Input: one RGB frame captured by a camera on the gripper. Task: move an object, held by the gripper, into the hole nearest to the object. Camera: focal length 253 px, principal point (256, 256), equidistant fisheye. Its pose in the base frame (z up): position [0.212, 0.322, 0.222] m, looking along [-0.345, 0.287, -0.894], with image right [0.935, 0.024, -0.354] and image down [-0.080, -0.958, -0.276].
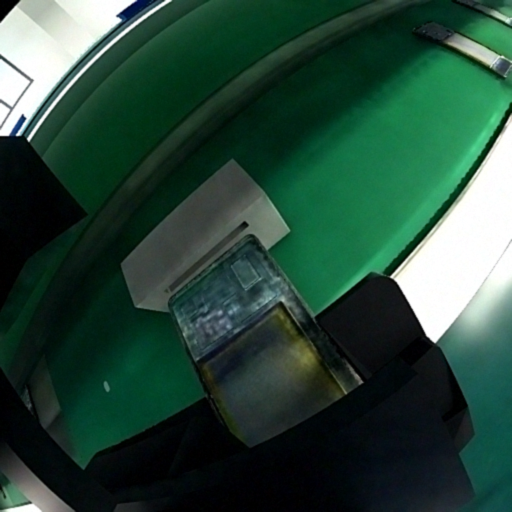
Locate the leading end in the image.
(208, 269)
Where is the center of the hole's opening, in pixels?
(204, 259)
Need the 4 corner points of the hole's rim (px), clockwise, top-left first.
(163, 291), (244, 220), (249, 225), (170, 293)
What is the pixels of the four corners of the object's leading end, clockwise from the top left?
(167, 299), (249, 231), (254, 237), (174, 301)
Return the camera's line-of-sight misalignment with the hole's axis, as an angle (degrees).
58.5°
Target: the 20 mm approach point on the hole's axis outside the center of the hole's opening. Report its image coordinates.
(216, 281)
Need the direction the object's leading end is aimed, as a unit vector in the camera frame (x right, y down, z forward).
[-0.48, -0.69, 0.55]
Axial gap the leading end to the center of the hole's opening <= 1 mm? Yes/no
no
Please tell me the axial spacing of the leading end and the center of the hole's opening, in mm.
9.9 mm
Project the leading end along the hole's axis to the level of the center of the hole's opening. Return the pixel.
(202, 258)
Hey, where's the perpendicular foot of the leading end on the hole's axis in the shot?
(210, 270)
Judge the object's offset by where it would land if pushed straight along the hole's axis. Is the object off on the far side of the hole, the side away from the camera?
No
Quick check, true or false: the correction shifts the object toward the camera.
False
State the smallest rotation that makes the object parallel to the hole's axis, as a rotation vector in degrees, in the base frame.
[6, 5, 0]
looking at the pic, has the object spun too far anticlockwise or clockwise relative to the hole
clockwise
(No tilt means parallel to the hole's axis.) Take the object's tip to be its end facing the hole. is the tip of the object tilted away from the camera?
yes
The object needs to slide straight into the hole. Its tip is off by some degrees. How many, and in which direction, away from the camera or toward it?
7.3 degrees, away from the camera.
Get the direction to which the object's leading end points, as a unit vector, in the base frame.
[-0.58, 0.80, -0.13]
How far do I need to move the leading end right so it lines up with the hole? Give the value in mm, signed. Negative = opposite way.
0.6
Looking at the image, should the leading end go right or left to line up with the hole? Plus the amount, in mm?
right, 0.6 mm
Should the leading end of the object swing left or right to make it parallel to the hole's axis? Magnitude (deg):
left, 2.5°
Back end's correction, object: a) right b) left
a
